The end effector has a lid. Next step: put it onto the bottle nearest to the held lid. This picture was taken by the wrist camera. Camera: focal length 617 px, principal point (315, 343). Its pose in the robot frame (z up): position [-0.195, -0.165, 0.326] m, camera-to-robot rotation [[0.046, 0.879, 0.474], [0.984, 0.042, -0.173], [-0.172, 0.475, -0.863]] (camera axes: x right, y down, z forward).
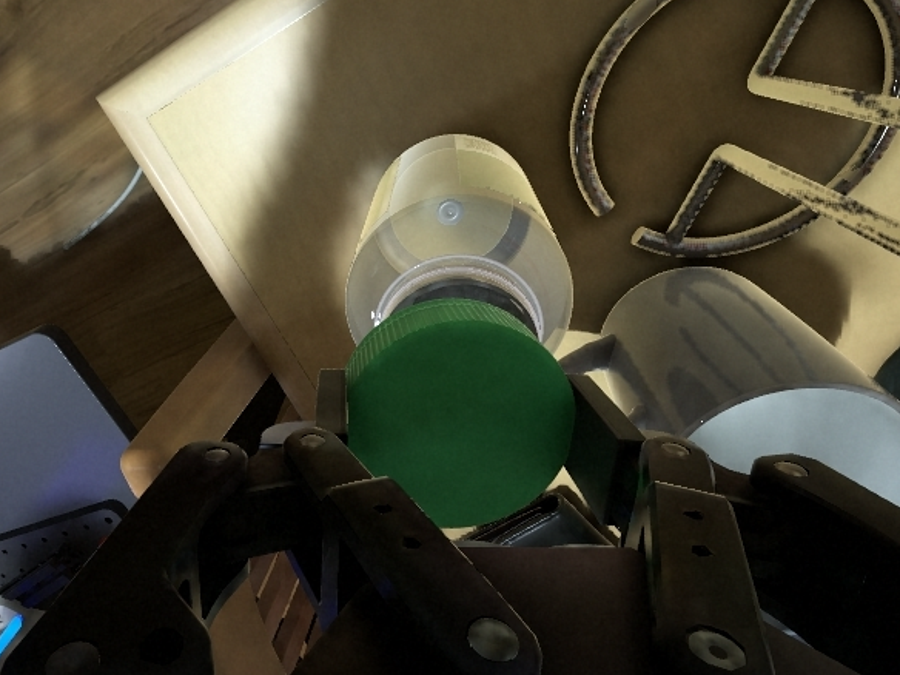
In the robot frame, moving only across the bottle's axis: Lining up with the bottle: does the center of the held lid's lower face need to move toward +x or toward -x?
-x
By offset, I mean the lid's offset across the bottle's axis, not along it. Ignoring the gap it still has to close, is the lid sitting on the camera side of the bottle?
No
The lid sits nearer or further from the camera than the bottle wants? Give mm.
Further, 1.3 mm.
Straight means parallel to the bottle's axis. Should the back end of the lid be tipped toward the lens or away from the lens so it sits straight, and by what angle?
Away from the lens, 7°
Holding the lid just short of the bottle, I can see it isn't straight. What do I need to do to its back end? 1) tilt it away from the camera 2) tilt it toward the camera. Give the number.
1
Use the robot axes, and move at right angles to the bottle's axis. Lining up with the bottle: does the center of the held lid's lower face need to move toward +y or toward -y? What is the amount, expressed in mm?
3.9 mm +y
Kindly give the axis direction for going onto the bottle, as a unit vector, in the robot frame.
[0.00, 0.00, -1.00]
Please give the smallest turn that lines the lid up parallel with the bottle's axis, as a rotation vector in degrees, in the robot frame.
[9, 8, 0]
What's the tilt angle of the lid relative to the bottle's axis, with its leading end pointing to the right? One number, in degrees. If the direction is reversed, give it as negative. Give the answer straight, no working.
-10
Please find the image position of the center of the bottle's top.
(457, 350)
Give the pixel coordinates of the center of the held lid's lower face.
(445, 399)
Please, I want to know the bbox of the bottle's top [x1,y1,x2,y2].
[379, 278, 539, 415]
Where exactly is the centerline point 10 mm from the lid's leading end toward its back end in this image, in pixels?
(451, 416)
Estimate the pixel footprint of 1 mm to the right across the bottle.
3.3
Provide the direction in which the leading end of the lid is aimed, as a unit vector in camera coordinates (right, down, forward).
[0.02, -0.35, 0.94]
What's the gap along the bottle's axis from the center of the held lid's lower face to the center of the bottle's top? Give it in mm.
25.6 mm
